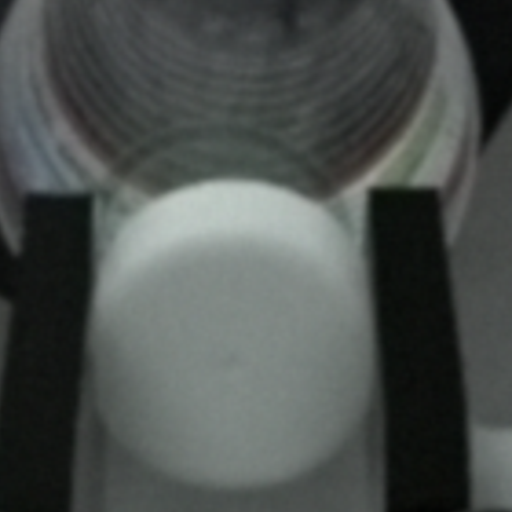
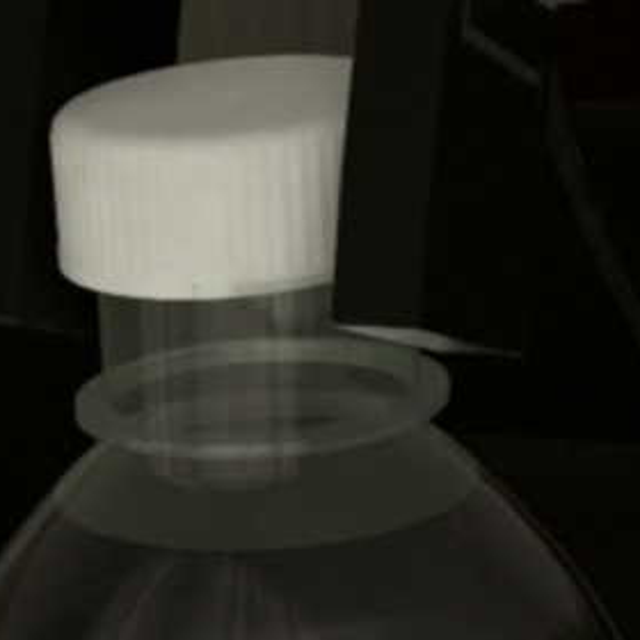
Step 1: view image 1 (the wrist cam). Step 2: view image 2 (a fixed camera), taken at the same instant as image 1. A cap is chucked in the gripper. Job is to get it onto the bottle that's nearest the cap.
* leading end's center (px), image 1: (233, 315)
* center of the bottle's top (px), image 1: (217, 255)
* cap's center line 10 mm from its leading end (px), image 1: (232, 362)
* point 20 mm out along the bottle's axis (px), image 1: (210, 347)
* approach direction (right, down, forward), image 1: [-0.09, -0.33, 0.94]
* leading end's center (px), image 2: (241, 243)
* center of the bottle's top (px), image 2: (261, 384)
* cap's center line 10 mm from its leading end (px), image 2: (231, 112)
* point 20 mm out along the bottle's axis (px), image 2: (247, 121)
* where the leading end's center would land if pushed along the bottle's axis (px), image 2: (248, 376)
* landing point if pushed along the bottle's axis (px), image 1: (235, 270)
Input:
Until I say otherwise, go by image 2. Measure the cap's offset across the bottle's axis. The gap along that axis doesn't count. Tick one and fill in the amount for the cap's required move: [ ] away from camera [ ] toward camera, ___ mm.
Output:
Toward camera, 2 mm
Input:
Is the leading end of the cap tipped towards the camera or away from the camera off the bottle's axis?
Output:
away
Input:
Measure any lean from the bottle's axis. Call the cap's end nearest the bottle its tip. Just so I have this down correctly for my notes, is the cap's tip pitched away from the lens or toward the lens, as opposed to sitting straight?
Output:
Away
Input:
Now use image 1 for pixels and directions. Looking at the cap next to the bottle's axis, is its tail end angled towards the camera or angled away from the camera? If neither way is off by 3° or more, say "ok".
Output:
ok
